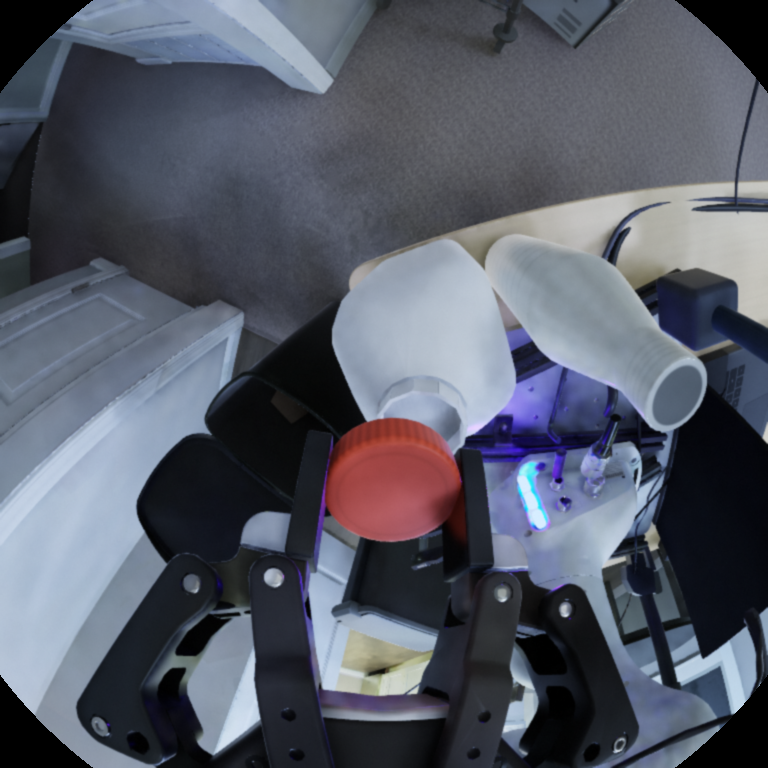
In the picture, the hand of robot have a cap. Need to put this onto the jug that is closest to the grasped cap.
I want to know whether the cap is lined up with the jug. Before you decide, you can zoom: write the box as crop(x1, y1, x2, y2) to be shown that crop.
crop(330, 350, 580, 600)
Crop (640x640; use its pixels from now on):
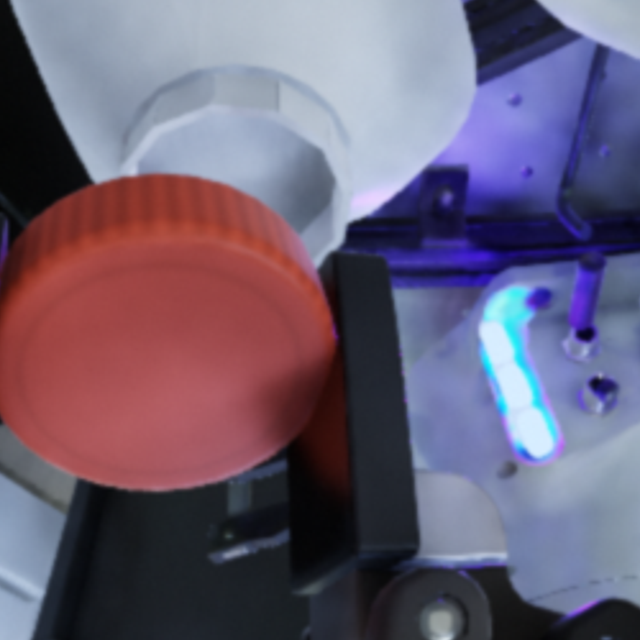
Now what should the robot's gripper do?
Tilt the cap's tail end 9° to the left and 7° away from the viewer, pivoting on its leading end. Shift the cap 8 mm to the right. Then guide it straight on.
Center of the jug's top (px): [234, 208]
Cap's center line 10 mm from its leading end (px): [159, 363]
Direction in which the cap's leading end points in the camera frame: [-0.02, -0.37, 0.93]
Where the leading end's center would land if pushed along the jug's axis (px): [176, 202]
